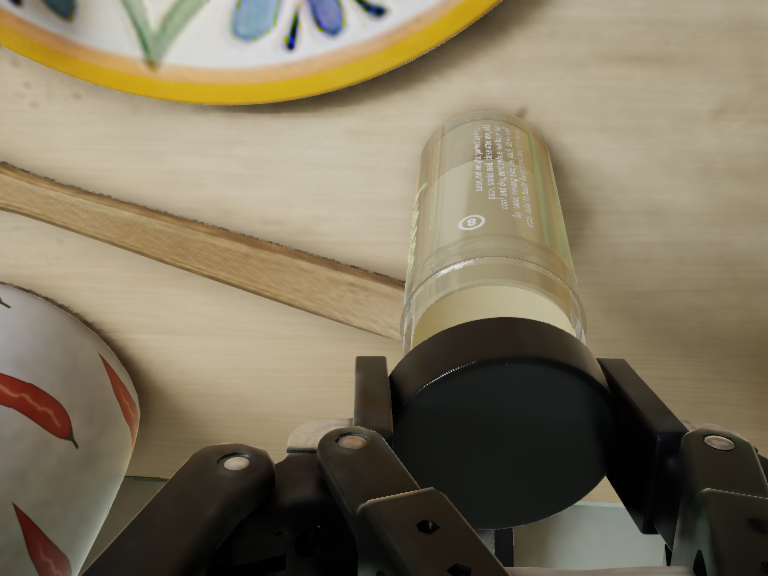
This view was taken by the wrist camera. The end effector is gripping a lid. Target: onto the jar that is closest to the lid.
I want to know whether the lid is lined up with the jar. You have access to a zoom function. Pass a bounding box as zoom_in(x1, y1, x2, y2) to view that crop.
zoom_in(320, 110, 750, 540)
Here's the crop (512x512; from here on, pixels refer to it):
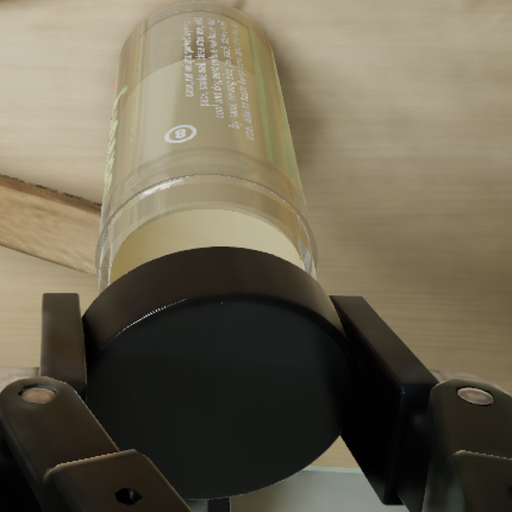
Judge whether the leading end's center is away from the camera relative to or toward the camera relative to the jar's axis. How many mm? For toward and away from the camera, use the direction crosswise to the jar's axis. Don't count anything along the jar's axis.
toward, 3.8 mm
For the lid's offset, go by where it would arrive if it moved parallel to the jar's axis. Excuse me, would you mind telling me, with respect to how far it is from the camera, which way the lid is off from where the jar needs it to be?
Too near the camera
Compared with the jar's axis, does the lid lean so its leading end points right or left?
left
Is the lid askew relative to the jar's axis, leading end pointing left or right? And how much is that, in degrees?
left, 8°
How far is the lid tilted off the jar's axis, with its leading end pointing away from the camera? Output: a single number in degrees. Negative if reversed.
3
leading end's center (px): (204, 356)
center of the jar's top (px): (205, 288)
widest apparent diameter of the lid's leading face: 273 px
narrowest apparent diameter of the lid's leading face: 200 px
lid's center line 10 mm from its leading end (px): (213, 394)
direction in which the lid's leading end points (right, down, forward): [-0.05, -0.54, 0.84]
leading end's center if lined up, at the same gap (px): (209, 370)
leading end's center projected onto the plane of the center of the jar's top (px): (200, 274)
